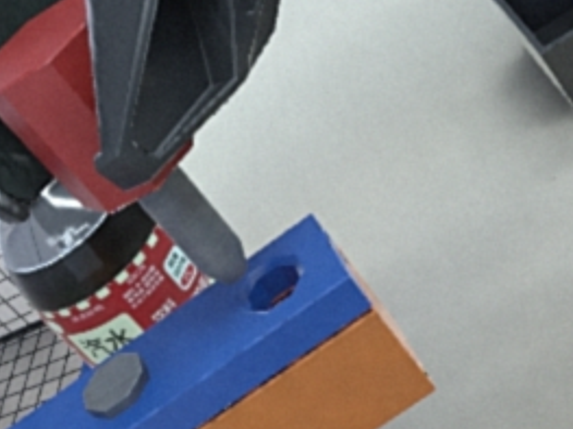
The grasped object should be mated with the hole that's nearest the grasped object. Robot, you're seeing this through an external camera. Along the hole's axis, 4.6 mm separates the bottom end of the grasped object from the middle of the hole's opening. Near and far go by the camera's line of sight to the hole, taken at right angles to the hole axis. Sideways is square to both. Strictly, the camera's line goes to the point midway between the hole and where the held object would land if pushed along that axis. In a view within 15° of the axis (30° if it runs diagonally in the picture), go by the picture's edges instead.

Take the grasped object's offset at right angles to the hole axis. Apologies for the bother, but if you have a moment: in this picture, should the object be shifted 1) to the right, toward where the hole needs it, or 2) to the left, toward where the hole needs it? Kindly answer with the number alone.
1
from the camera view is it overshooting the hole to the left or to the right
to the left
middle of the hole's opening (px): (269, 283)
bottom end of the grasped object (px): (236, 274)
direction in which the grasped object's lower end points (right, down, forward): [0.56, 0.67, 0.49]
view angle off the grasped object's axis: 58.6°
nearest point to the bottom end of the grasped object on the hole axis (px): (251, 262)
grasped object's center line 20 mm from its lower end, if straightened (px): (149, 172)
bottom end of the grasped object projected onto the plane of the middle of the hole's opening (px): (254, 296)
